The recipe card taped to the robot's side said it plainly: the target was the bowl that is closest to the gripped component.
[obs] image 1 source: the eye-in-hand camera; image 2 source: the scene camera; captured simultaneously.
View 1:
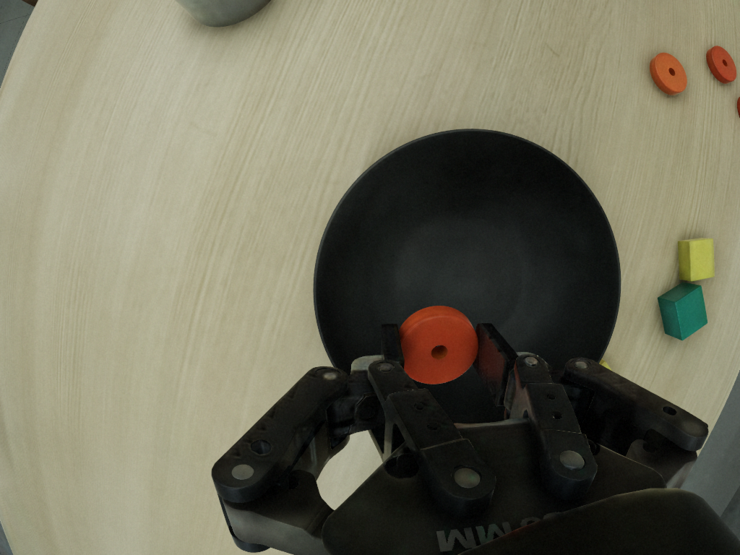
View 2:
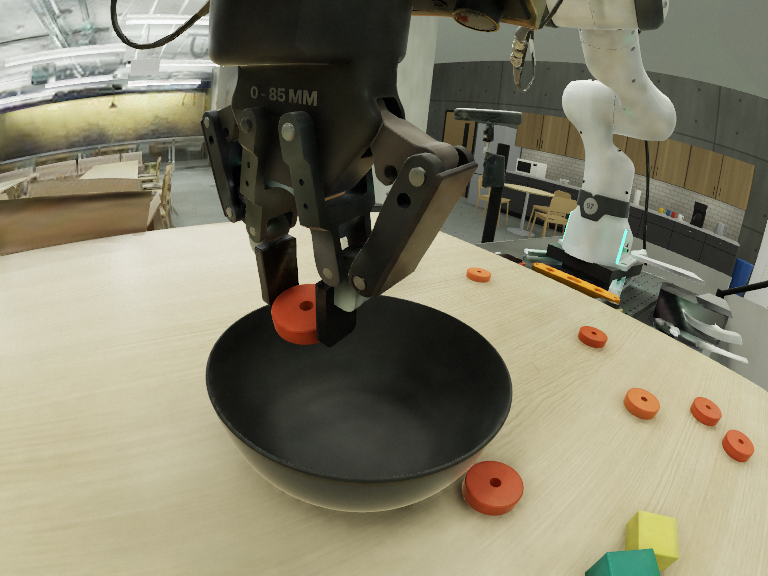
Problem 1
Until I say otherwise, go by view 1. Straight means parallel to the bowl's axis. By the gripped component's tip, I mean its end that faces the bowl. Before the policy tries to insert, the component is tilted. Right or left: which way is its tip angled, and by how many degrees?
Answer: Left, 6 degrees
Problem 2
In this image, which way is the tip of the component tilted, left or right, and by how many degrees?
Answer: Left, 6 degrees
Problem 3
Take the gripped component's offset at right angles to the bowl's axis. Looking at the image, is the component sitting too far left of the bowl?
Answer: Yes
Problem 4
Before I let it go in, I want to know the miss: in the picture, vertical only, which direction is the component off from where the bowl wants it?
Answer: Down
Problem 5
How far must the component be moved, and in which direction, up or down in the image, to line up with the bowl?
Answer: 18.4 mm up
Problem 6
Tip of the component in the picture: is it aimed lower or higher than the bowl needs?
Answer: higher
